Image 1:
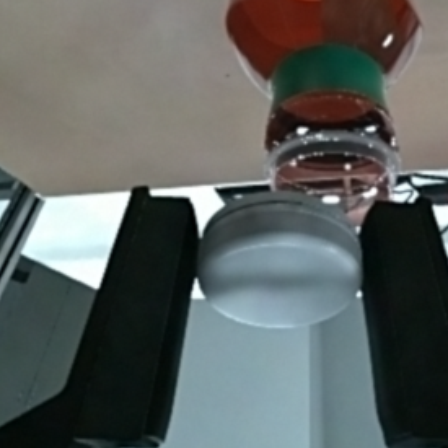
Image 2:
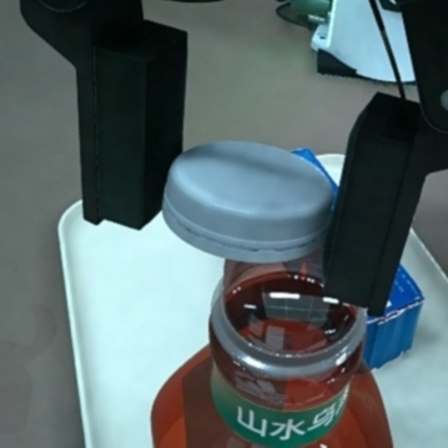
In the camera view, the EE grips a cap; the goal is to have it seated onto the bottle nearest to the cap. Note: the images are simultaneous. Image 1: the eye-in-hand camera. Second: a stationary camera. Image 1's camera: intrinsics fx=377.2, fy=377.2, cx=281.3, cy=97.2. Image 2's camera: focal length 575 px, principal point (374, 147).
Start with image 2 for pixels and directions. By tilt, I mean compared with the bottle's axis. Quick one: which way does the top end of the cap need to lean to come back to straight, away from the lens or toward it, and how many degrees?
Toward the lens, 14.6°

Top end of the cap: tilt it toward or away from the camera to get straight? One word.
toward

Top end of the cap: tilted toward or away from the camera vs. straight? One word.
away

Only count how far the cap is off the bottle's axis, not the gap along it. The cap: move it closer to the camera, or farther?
Closer

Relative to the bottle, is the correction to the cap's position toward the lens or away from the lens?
Toward the lens

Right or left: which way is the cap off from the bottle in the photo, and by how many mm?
Left, 13.0 mm

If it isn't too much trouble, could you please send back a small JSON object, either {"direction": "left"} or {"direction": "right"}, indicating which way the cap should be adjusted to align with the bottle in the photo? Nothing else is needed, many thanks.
{"direction": "right"}

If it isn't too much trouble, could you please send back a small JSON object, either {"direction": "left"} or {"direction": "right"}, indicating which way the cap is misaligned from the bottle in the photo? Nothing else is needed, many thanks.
{"direction": "left"}

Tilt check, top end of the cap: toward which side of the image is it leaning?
Right
